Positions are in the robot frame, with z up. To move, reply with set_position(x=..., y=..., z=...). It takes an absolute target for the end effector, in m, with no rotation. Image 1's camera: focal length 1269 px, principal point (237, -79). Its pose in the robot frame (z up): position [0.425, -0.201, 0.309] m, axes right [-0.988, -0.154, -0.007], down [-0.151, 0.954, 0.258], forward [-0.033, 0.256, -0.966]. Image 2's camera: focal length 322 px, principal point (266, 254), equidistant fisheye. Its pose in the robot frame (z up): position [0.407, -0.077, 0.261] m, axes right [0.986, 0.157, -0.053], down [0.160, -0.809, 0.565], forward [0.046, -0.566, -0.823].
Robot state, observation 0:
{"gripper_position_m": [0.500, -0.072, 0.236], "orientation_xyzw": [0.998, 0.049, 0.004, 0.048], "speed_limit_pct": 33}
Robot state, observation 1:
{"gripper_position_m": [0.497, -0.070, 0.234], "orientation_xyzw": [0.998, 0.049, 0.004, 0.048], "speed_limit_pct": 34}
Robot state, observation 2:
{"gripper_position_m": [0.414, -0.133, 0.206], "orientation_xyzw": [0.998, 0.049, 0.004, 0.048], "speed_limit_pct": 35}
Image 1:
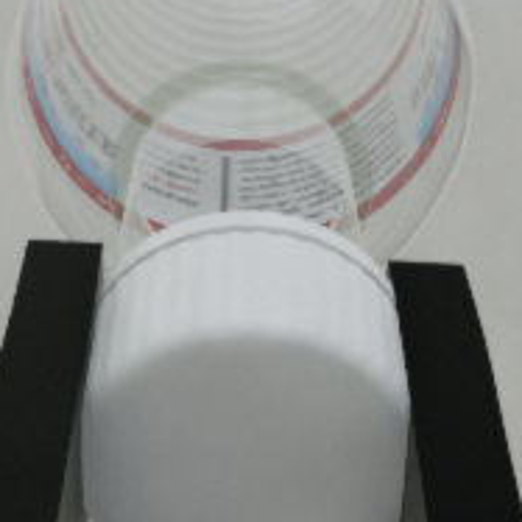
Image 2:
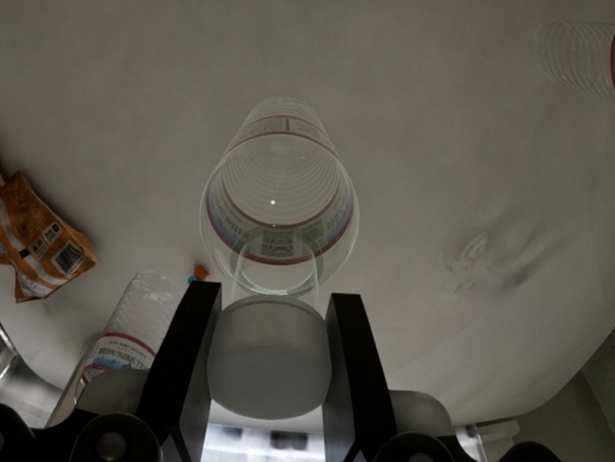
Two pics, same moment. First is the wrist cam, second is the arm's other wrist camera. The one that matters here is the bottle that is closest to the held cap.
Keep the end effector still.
set_position(x=0.414, y=-0.133, z=0.206)
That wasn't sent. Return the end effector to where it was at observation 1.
set_position(x=0.497, y=-0.070, z=0.234)
